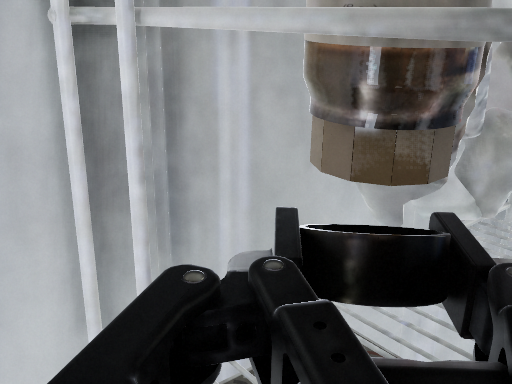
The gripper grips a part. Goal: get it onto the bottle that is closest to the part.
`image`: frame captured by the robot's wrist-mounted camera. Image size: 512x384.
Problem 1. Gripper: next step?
Swing the part's rear end 4° left and 19° away from the camera, pivoting on its leading end. Then slide it straight on.
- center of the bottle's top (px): (378, 164)
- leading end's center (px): (372, 229)
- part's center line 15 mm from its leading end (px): (370, 279)
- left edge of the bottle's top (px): (311, 159)
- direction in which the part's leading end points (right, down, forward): [0.04, -1.00, 0.00]
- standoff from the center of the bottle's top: 20.0 mm
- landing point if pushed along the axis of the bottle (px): (378, 164)
